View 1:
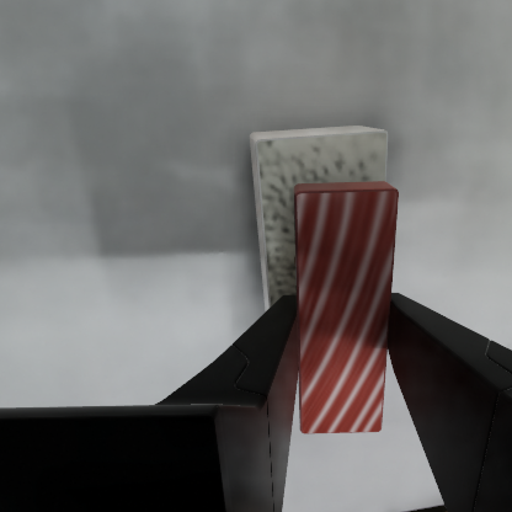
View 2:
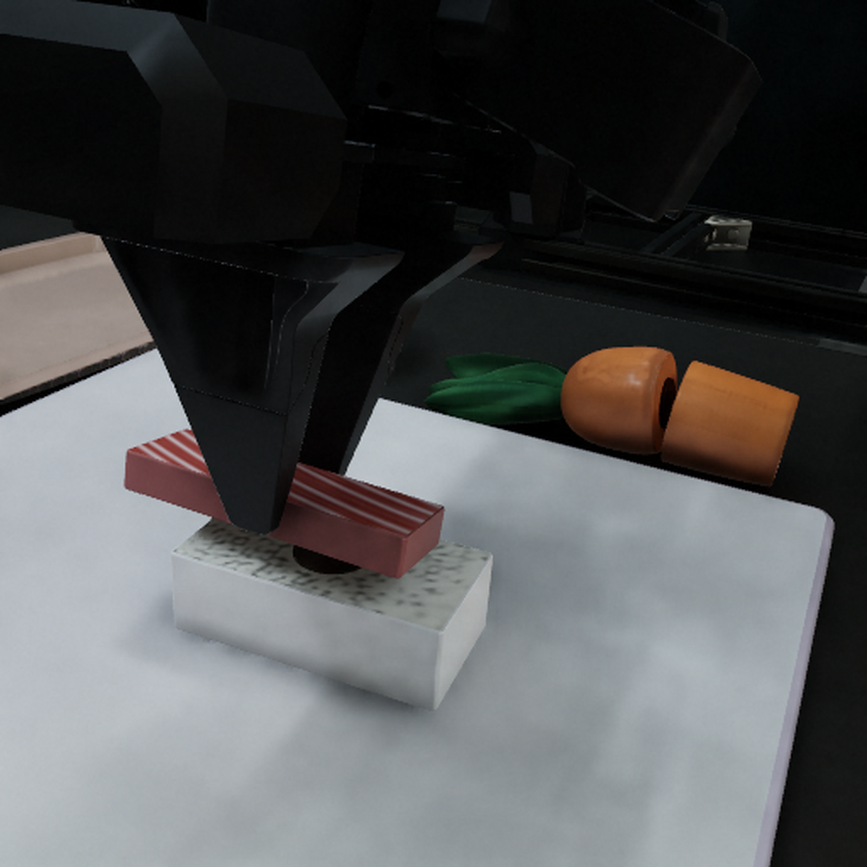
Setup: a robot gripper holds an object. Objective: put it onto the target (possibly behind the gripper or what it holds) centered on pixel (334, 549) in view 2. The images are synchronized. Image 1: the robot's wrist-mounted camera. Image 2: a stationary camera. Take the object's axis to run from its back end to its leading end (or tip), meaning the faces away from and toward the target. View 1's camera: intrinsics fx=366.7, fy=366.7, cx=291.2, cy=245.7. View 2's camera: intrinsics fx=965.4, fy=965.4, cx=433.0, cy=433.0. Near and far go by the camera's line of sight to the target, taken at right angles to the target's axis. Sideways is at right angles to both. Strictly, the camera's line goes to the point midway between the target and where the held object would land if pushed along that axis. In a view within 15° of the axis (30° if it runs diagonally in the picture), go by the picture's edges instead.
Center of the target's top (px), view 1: [326, 257]
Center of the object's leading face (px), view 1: [338, 307]
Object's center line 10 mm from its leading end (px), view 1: [343, 325]
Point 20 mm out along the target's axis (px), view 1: [347, 288]
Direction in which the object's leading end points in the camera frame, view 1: [0.00, -0.34, 0.94]
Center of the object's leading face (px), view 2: [279, 519]
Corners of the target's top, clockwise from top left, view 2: [167, 549], [248, 484], [495, 549], [442, 631]
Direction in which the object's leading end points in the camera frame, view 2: [-0.16, 0.94, 0.30]
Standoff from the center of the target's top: 5.7 mm
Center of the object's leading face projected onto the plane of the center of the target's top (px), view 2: [279, 539]
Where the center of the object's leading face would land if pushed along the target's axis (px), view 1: [333, 298]

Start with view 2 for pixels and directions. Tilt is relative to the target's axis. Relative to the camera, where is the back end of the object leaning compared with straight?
Away from the camera

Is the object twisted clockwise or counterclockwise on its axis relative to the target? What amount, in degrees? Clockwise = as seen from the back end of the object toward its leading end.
Clockwise, 1.5°

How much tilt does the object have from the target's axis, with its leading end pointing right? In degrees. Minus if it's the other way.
-6.1

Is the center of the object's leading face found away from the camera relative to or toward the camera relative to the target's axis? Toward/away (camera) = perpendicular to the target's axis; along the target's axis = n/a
Away

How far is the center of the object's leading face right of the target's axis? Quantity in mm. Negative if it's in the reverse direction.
-13.4

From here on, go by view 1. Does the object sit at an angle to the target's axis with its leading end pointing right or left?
Right

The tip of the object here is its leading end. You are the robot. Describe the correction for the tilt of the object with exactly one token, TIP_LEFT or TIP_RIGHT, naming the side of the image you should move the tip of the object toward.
TIP_LEFT
